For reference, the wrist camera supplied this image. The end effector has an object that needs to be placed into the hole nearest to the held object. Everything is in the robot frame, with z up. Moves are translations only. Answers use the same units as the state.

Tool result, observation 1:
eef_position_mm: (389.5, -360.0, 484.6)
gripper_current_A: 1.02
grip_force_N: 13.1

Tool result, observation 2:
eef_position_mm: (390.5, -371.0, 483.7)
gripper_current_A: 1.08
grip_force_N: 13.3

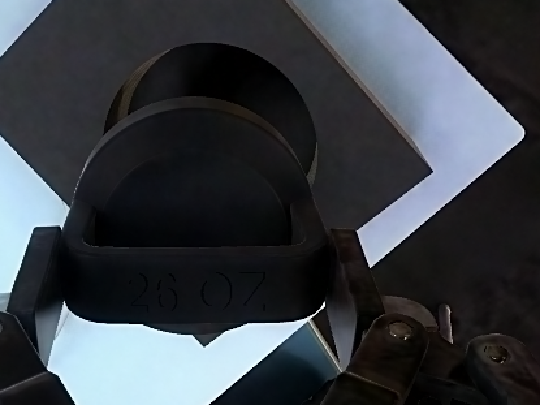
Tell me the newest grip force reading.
13.3 N

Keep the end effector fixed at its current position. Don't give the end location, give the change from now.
(0.0, 0.0, 0.0)
